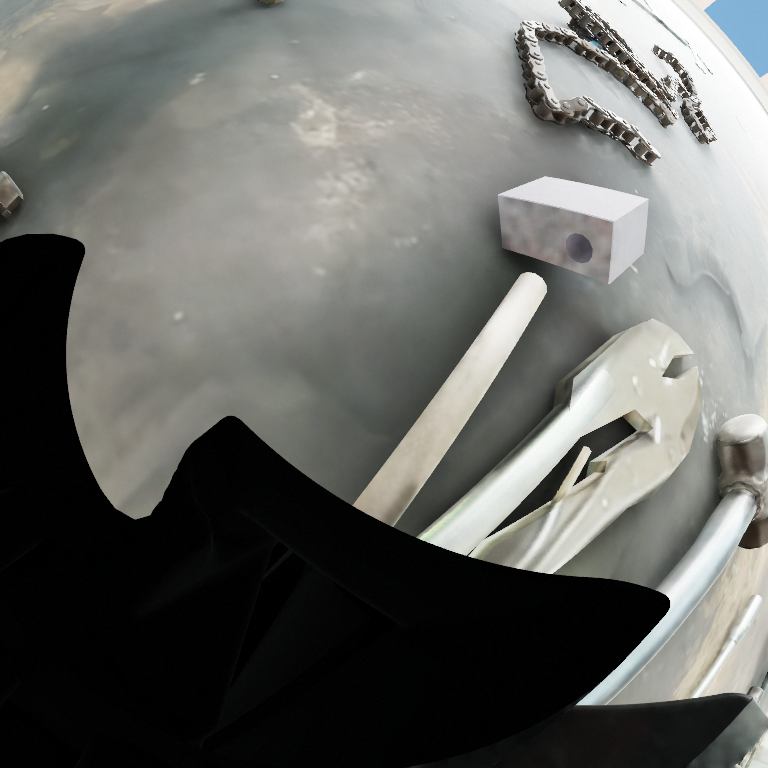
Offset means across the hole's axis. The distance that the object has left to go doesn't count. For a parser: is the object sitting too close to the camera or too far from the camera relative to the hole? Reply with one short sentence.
It is too far from the camera.
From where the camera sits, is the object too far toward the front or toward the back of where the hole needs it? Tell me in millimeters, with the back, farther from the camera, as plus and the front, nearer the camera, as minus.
+4.1 mm
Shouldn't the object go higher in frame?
Yes
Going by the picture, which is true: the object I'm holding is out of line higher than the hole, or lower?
lower
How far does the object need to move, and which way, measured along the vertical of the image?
1.1 mm toward the top
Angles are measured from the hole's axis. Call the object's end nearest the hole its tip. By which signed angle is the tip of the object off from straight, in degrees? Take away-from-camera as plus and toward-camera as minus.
+4°
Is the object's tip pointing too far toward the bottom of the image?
No
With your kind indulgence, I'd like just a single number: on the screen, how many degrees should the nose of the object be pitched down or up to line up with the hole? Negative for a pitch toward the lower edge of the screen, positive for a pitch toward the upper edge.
-15°
